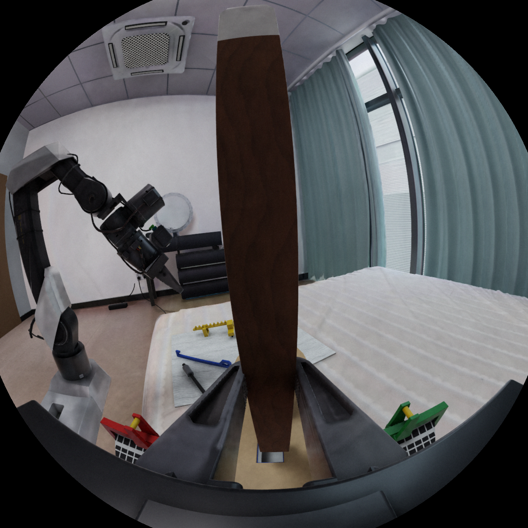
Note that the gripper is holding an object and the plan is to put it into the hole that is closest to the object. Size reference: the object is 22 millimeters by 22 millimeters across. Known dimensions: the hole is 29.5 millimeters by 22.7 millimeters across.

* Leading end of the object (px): (274, 441)
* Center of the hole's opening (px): (270, 448)
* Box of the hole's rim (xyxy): [256, 435, 284, 462]
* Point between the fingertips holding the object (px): (269, 368)
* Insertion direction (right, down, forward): [0.08, 0.98, 0.17]
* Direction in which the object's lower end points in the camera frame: [0.06, 0.96, 0.29]
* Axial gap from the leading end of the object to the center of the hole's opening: 28.5 mm
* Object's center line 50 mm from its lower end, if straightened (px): (271, 407)
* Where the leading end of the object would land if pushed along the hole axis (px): (276, 454)

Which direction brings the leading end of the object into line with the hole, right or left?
Left

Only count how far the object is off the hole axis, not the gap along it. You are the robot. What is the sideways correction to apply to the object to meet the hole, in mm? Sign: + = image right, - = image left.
-4.6 mm

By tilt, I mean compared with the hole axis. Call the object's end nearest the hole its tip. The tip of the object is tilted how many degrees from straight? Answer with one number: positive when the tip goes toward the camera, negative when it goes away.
-7°

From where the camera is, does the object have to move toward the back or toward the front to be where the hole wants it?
back
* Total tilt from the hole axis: 7 deg
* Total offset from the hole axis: 8.3 mm
